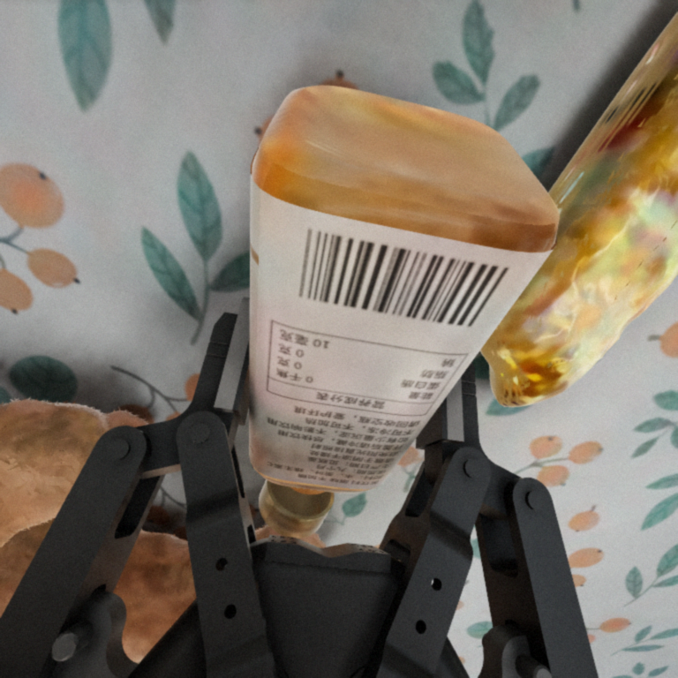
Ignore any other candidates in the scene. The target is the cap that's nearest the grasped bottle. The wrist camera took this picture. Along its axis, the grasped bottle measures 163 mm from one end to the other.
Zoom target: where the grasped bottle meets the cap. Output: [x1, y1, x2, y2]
[120, 200, 520, 600]
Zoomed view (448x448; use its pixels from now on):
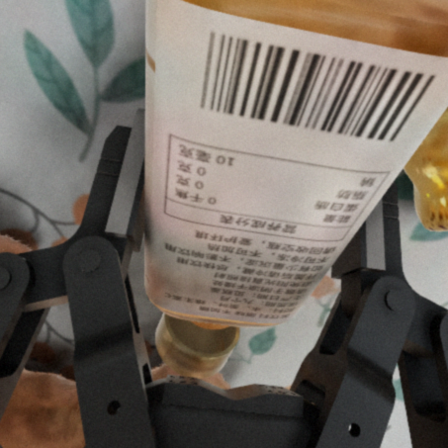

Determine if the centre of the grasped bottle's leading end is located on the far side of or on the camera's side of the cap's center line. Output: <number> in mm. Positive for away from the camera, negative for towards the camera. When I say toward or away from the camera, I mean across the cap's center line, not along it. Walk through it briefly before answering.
Leading end at (213, 291), cap at (203, 321)
Gap along the axis ≈ 21.7 mm
Pushed straight in, it lands at (198, 322)
Its miss has a component of 2.9 px towards the camera
Scale that way ≈ 1.57 px/mm
Offset = 2.9 / 1.57 = 1.8 mm
Answer: -1.8

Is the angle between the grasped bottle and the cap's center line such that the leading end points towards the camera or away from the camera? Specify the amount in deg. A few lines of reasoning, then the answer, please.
If it were straight, the grasped bottle would be seen about 47° from end-on
It's seen about 25° from end-on
Its back end leans 47 - 25 = 22° towards the camera, so its leading end points away from the camera
Answer: 22 degrees away

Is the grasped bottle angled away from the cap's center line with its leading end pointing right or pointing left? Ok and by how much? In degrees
4 degrees right
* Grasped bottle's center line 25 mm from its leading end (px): (221, 267)
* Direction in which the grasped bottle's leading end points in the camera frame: [-0.18, 0.67, 0.72]
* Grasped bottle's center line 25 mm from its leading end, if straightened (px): (233, 253)
